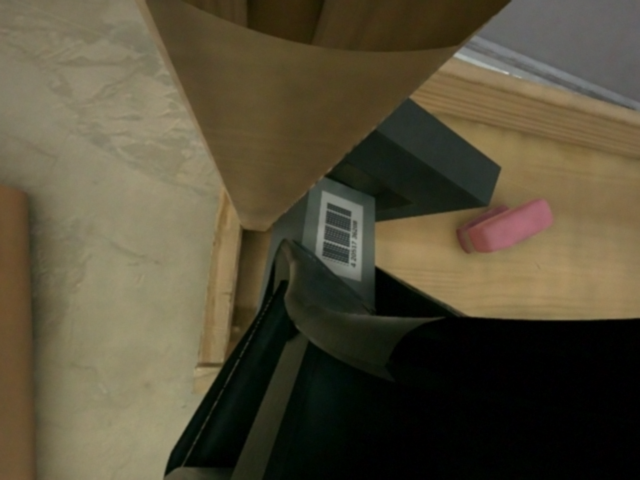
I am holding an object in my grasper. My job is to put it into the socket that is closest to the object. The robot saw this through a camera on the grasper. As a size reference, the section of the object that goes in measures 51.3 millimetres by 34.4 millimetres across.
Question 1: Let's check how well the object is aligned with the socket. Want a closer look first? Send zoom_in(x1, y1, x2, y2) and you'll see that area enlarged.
zoom_in(210, 30, 460, 280)
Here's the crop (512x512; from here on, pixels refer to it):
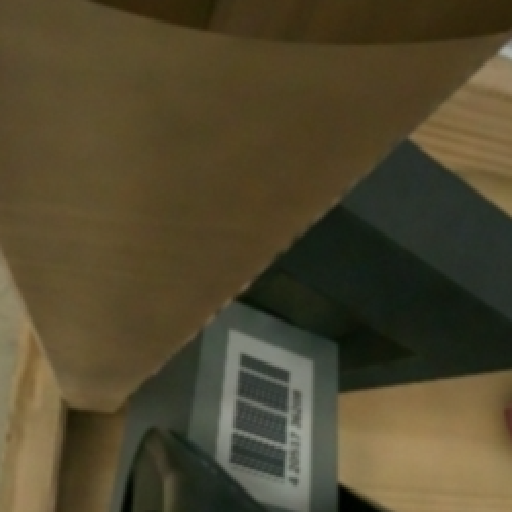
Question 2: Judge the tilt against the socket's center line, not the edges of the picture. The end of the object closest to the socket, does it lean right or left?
It leans left.
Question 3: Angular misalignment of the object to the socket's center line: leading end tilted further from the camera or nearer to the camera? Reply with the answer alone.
Further
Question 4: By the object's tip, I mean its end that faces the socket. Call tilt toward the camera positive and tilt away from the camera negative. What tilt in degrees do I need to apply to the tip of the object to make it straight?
+22°
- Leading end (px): (225, 370)
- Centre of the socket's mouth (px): (297, 336)
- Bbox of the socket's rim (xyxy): [204, 272, 418, 378]
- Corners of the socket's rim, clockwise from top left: (204, 321), (283, 272), (418, 355), (307, 378)
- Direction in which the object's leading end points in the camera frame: [0.09, -0.86, 0.50]
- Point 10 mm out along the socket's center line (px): (283, 369)
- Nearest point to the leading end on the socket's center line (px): (274, 391)
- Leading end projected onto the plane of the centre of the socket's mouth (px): (249, 315)
